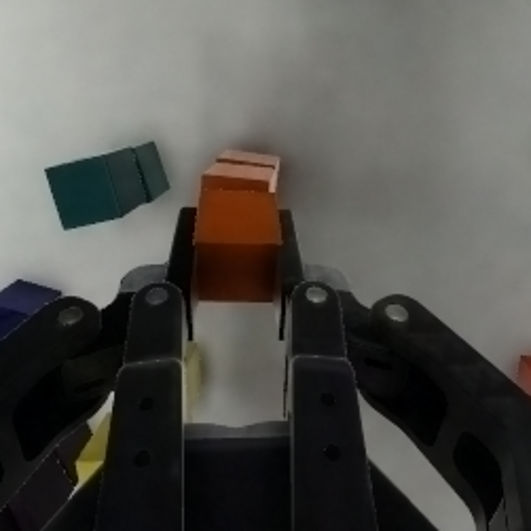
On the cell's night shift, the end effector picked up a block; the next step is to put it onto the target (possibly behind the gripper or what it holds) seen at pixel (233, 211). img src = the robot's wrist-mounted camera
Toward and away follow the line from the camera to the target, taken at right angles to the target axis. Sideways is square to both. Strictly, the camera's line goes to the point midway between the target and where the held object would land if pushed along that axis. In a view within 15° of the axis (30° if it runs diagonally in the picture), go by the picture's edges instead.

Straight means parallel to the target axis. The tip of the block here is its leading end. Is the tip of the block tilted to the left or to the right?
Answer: The tip is tilted to the left.

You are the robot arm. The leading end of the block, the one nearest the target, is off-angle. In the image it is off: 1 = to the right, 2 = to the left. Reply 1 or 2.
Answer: 2

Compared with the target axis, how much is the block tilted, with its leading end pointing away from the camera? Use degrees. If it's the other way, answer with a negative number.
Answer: -16

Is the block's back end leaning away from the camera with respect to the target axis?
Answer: Yes

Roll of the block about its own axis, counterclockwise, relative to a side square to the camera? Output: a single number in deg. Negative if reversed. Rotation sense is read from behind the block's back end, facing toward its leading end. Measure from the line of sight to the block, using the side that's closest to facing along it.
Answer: -3

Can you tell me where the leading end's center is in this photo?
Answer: (236, 219)

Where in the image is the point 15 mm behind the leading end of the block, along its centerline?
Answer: (236, 249)

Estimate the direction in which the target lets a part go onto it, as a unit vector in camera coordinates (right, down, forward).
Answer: [0.10, -0.15, 0.98]

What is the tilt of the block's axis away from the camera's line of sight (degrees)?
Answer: 40

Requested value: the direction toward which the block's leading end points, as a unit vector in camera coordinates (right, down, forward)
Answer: [-0.05, -0.53, 0.85]

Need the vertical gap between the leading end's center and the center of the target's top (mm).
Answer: 9.4

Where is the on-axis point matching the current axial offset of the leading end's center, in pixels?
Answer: (228, 218)

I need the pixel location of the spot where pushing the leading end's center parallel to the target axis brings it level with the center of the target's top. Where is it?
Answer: (240, 211)

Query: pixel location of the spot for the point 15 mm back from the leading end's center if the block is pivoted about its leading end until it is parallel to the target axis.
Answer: (228, 233)
